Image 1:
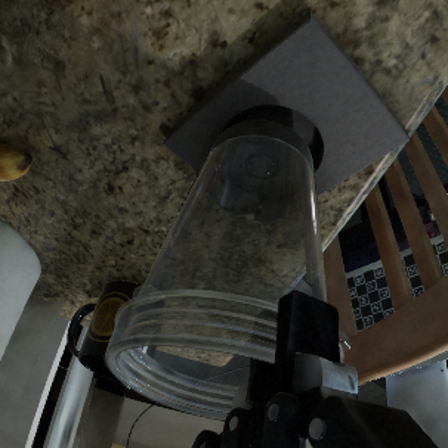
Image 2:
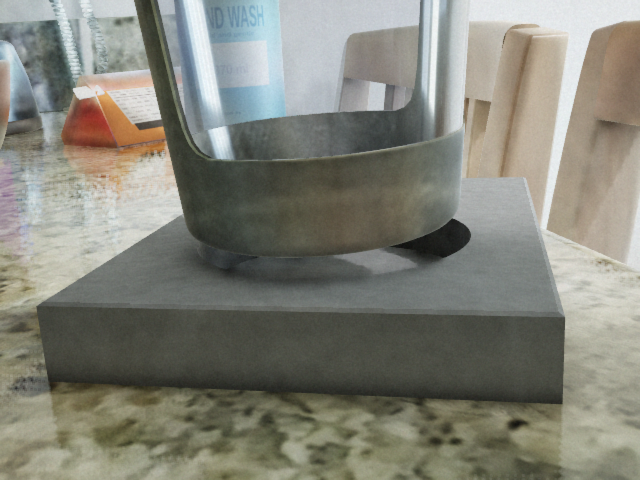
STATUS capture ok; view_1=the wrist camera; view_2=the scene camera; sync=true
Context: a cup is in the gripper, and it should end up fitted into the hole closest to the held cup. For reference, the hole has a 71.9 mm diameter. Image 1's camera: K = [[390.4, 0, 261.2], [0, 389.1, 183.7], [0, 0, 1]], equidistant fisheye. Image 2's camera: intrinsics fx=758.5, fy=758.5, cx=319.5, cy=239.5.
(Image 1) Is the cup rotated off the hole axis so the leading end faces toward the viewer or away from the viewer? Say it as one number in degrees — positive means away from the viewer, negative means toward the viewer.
-1
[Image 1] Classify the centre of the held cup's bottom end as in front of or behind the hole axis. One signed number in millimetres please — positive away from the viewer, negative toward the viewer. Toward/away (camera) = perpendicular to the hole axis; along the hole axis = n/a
4.7
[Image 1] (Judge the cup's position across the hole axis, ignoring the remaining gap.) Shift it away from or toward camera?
Toward
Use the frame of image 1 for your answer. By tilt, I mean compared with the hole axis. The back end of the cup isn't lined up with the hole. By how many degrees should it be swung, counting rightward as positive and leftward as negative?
+2°
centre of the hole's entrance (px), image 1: x=271, y=150
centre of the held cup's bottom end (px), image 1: x=262, y=160
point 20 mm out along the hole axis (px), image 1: x=269, y=168
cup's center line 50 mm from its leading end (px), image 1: x=252, y=212
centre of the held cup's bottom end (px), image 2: x=323, y=218
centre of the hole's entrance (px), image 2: x=333, y=235
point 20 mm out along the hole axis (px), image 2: x=329, y=161
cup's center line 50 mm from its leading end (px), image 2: x=306, y=15
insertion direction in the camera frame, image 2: [0.06, 0.96, 0.26]
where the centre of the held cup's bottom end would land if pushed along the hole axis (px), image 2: x=324, y=243
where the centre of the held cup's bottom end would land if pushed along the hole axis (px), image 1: x=262, y=155
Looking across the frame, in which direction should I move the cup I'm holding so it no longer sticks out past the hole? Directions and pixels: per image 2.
To the right.
